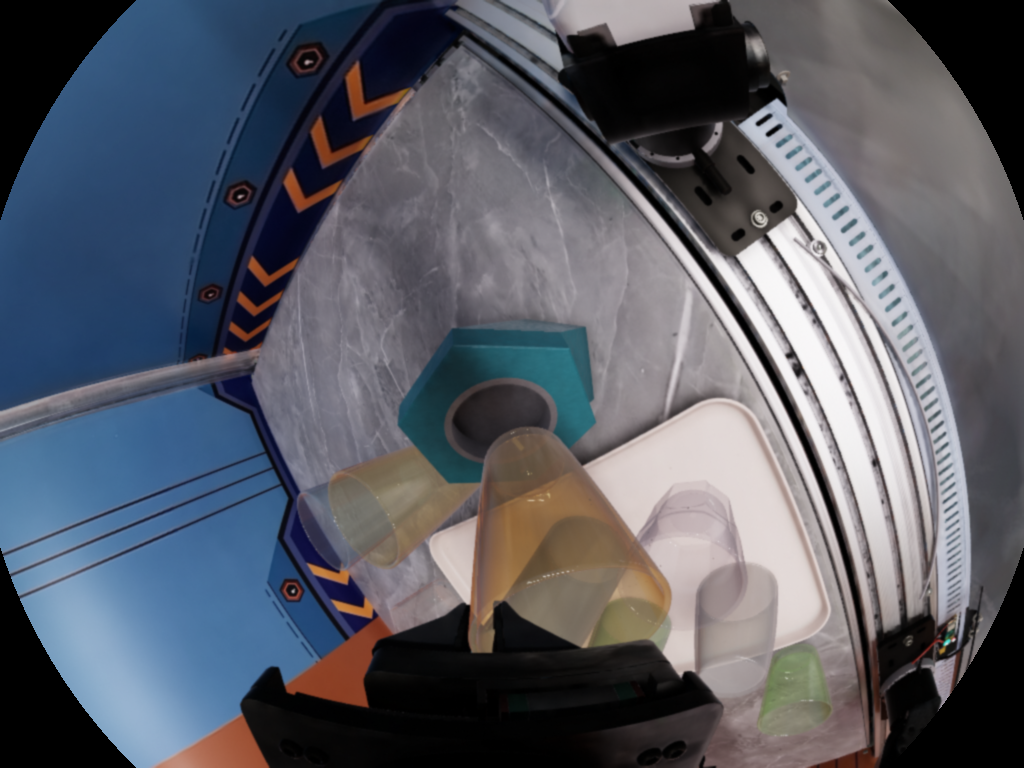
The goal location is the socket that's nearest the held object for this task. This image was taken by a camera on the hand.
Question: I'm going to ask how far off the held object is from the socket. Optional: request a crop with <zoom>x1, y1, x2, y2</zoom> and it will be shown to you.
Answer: <zoom>330, 278, 820, 768</zoom>
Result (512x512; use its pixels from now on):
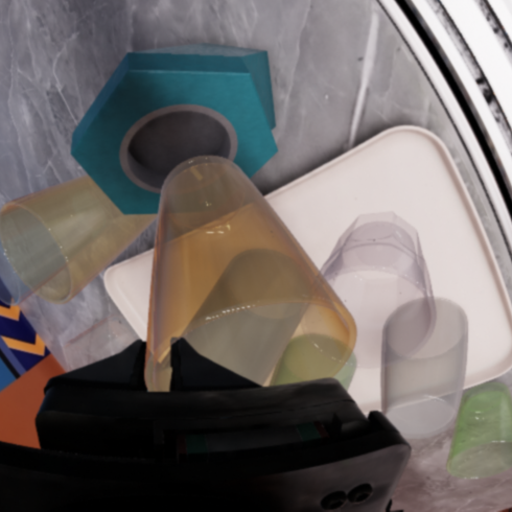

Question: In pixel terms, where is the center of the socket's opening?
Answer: (179, 153)

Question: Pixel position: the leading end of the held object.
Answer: (205, 194)

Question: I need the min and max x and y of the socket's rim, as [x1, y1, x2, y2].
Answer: [127, 110, 230, 189]

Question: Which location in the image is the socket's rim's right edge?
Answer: (230, 141)

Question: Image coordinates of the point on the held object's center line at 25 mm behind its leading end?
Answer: (211, 214)

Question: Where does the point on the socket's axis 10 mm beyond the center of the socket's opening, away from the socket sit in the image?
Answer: (181, 164)

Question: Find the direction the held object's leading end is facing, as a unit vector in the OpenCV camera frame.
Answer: [-0.11, -0.30, 0.95]

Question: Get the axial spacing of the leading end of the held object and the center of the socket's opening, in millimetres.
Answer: 10.8 mm

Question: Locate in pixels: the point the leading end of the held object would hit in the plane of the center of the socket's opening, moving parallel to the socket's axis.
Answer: (202, 183)

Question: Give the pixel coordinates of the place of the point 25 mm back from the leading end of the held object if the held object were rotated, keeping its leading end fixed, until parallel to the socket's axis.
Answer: (212, 223)

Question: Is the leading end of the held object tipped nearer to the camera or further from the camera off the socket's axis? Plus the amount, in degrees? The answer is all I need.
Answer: Further, 18.0°

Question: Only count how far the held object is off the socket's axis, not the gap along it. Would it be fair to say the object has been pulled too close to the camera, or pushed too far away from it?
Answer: pushed

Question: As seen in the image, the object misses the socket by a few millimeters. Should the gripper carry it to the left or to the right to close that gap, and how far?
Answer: To the left, 9.7 mm

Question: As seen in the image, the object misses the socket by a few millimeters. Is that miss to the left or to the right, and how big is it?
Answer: To the right, 9.7 mm
